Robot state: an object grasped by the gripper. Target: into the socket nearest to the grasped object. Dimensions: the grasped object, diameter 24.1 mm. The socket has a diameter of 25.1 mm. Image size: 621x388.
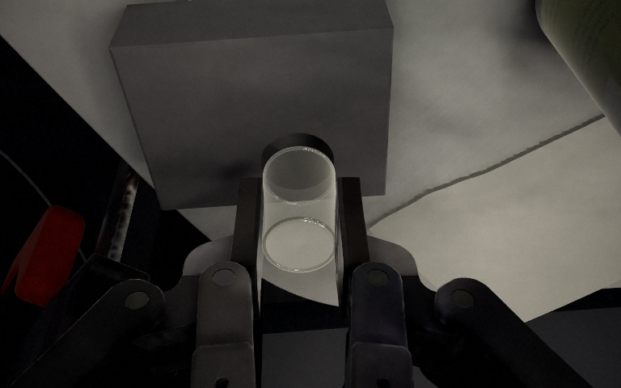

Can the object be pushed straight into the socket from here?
No. Swing the object's rear end 5° to the far side, pivoting on its leading end. Then slide it straight in.
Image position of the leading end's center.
[299, 176]
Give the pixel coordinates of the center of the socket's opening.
[297, 162]
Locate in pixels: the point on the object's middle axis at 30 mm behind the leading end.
[300, 237]
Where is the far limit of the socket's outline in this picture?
[298, 189]
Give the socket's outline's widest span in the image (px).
74 px
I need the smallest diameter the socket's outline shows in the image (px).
56 px
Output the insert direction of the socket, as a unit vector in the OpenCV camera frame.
[-0.04, -0.68, 0.73]
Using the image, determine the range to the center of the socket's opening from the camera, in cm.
19.2 cm
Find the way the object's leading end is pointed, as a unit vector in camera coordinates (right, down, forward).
[-0.03, -0.62, 0.78]
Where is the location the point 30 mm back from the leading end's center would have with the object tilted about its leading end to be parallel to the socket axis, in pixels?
[302, 243]
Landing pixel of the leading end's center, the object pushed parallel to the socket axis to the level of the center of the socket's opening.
[298, 163]
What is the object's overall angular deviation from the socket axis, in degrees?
5°
